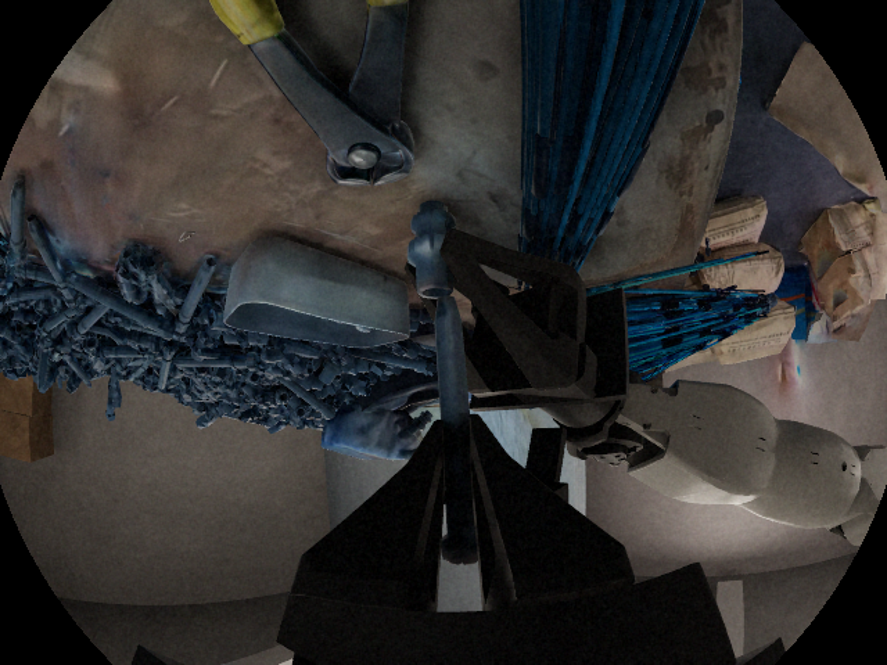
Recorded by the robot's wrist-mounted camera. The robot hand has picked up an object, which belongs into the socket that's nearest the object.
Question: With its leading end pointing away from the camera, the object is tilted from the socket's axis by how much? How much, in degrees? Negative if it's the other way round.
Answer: 1
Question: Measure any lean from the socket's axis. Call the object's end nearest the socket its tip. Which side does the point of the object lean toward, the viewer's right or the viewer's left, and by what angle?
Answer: The viewer's left, 2°
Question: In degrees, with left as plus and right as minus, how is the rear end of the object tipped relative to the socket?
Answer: -2°
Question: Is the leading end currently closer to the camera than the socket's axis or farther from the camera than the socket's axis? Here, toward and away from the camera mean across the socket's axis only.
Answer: closer
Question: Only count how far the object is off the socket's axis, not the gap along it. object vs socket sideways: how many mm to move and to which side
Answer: 4.2 mm, left
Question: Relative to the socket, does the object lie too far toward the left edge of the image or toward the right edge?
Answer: It lies too far toward the right edge.
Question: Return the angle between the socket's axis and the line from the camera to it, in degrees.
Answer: 69 degrees
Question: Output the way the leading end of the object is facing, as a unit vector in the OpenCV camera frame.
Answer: [-0.07, -0.97, 0.25]
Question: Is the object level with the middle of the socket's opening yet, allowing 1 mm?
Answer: no
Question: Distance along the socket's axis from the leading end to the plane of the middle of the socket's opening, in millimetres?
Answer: 5.0 mm
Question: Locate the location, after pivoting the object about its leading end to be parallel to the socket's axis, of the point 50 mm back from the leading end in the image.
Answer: (452, 430)
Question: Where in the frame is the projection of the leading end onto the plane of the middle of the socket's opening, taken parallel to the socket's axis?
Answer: (445, 286)
